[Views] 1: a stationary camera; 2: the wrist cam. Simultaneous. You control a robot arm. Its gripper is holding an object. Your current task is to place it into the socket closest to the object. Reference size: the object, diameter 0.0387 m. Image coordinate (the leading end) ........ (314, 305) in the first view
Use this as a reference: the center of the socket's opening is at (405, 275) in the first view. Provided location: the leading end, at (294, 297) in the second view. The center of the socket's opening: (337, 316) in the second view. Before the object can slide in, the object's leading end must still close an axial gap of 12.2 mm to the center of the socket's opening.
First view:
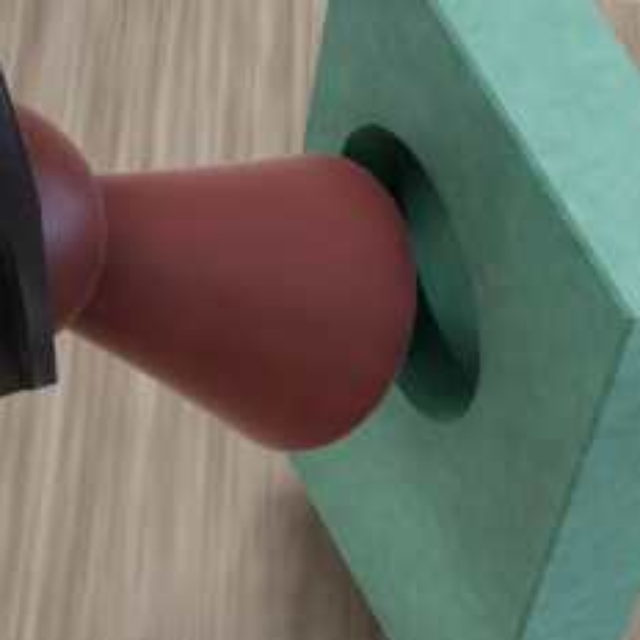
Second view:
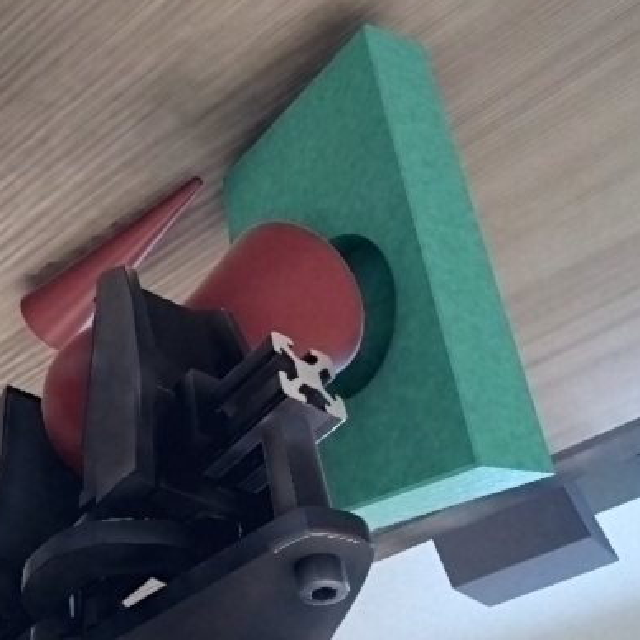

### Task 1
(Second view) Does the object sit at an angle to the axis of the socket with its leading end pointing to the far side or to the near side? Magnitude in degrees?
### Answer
20° to the far side
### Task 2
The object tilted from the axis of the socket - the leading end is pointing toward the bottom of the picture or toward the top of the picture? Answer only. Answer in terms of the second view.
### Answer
up
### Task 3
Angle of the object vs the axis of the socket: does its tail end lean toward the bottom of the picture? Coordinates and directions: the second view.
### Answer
yes
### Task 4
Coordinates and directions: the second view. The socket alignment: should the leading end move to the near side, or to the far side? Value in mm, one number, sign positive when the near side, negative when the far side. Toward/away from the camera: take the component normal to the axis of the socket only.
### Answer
0
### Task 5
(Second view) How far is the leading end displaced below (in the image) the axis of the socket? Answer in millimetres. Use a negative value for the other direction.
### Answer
-2
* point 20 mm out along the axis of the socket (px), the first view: (263, 315)
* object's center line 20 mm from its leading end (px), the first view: (195, 283)
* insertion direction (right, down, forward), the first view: [0.82, -0.30, 0.49]
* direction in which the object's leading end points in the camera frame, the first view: [0.57, 0.06, 0.82]
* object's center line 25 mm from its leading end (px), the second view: (223, 335)
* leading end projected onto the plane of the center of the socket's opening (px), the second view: (337, 305)
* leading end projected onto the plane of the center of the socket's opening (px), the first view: (400, 281)
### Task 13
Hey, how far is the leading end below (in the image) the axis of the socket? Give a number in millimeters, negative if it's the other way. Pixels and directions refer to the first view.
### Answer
1
